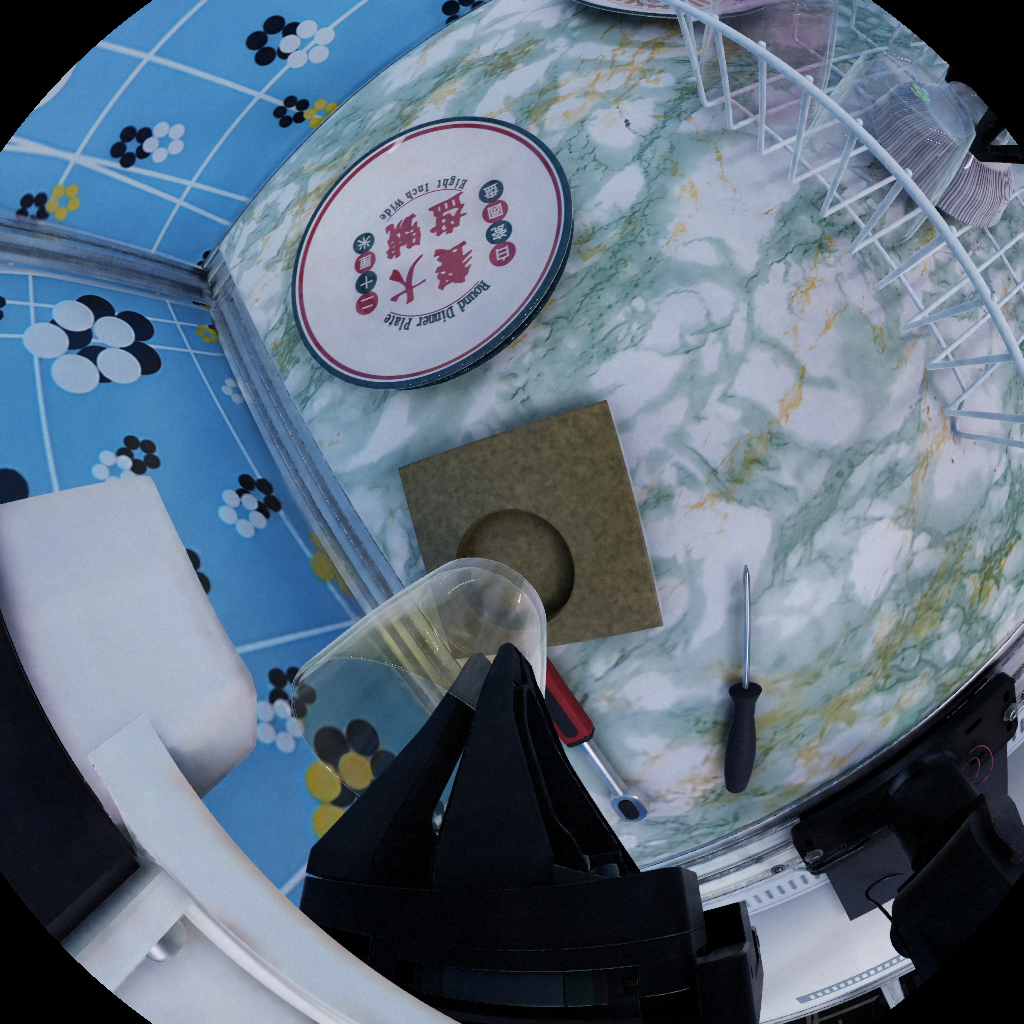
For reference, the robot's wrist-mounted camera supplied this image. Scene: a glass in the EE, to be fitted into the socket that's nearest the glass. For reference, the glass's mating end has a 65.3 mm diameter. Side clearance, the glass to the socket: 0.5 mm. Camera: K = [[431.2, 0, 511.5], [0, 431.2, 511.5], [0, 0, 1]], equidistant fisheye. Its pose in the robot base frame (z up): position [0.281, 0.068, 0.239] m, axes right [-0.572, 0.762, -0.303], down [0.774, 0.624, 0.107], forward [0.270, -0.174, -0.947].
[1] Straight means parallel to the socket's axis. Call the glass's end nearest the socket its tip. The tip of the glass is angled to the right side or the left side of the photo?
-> It is angled to the left side.

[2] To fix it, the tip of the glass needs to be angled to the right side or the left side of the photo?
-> It needs to be angled to the right side.

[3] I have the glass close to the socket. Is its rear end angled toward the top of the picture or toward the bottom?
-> Bottom

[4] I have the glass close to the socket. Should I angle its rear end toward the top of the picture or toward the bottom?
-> Top

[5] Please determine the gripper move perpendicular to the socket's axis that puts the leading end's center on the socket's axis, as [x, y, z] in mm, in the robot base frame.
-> [-14.1, -4.7, 0.0]

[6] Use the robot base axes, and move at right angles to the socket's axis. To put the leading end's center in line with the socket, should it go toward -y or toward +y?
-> -y

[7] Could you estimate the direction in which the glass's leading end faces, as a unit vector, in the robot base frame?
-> [-0.11, -0.18, -0.98]

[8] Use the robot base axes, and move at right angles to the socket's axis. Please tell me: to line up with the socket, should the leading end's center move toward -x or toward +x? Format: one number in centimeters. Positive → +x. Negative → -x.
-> -1.4

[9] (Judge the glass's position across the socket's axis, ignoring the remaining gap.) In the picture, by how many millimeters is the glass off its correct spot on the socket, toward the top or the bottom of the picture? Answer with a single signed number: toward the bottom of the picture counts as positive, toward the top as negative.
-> +14 mm

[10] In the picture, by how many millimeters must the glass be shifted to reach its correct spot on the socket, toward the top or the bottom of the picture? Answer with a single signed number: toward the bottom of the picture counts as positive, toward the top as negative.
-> -14 mm

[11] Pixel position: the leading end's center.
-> [482, 614]

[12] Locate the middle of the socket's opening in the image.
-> [512, 571]

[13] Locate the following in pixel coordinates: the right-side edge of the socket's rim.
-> [574, 575]

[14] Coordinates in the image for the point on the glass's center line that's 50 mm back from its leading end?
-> [446, 680]

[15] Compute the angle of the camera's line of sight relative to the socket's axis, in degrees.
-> 23°

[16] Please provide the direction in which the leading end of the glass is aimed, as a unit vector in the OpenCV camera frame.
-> [0.22, -0.30, 0.93]

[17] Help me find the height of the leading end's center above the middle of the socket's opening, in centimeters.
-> 3.1 cm

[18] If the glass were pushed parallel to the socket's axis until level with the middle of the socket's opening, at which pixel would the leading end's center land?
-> [503, 595]

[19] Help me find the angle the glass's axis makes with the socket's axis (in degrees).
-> 12°

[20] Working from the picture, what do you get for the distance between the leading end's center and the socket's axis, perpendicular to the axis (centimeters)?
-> 1.5 cm
